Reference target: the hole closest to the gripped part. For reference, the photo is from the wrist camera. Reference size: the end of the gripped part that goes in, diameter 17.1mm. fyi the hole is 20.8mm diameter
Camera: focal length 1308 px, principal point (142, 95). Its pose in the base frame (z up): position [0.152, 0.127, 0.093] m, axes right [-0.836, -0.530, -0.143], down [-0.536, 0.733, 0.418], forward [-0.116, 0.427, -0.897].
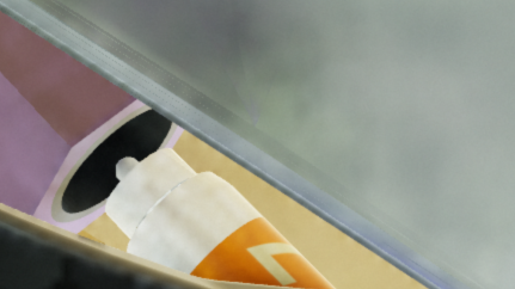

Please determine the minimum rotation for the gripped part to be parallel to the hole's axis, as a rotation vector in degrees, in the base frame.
[0, 0, -1]
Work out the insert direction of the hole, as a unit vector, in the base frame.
[0.87, 0.00, -0.49]
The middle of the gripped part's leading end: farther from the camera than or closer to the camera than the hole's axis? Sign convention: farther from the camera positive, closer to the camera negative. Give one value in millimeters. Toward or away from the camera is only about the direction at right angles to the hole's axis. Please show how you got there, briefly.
Leading end at (119, 161), hole at (118, 160)
Gap along the axis ≈ 2.0 mm
Pushed straight in, it lands at (110, 151)
Its miss has a component of 12.1 px closer to the camera
Scale that way ≈ 2.3 px/mm
Offset = 12.1 / 2.3 = 5.3 mm
Answer: -5.3
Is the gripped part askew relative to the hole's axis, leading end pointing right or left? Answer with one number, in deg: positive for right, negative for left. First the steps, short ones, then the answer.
Leading end at (119, 161)
20 mm back along its center line: (219, 264)
If it were straight, that would be at (218, 265)
The difference has a component of 2.0 px right
At about 7.58 px/mm, that's 2.0 / 7.58 = 0.3 mm
Its tail end leans asin(0.3 / 20) = 1° that way, so its leading end points left
Answer: -1
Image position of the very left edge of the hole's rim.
(64, 211)
